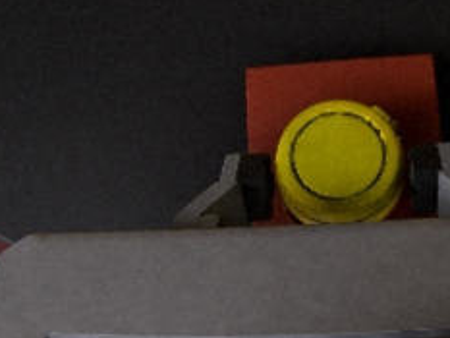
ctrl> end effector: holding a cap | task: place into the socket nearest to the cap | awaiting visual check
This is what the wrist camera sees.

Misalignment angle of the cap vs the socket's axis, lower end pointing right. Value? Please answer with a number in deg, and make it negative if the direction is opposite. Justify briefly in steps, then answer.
Lower end at (343, 171)
10 mm back along its center line: (341, 160)
If it were straight, that would be at (342, 166)
The difference has a component of 0.4 px left
At about 2.99 px/mm, that's 0.4 / 2.99 = 0.1 mm
Its top leans asin(0.1 / 10) = 1° that way, so its lower end points right
Answer: +1
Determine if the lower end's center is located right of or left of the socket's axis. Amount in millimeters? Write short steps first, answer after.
Lower end at (343, 171), socket at (338, 176)
Gap along the axis ≈ 12.0 mm
Pushed straight in, it lands at (344, 176)
Its miss has a component of 5.6 px right
Scale that way ≈ 2.71 px/mm
Offset = 5.6 / 2.71 = 2.1 mm
Answer: 2.1 mm right
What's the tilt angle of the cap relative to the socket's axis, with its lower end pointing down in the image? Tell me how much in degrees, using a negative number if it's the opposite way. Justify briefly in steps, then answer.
Lower end at (343, 171)
10 mm back along its center line: (341, 160)
If it were straight, that would be at (342, 166)
The difference has a component of 5.8 px up in the image
At about 2.95 px/mm, that's 5.8 / 2.95 = 2.0 mm
Its top leans asin(2.0 / 10) = 12° that way, so its lower end points down in the image
Answer: +12
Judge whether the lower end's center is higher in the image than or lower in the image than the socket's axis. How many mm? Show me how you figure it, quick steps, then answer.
Lower end at (343, 171), socket at (338, 176)
Gap along the axis ≈ 12.0 mm
Pushed straight in, it lands at (344, 176)
Its miss has a component of 0.2 px down in the image
Scale that way ≈ 2.68 px/mm
Offset = 0.2 / 2.68 = 0.1 mm
Answer: 0.1 mm lower
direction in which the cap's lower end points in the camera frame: [0.07, 0.34, 0.94]
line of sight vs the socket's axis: 9 deg
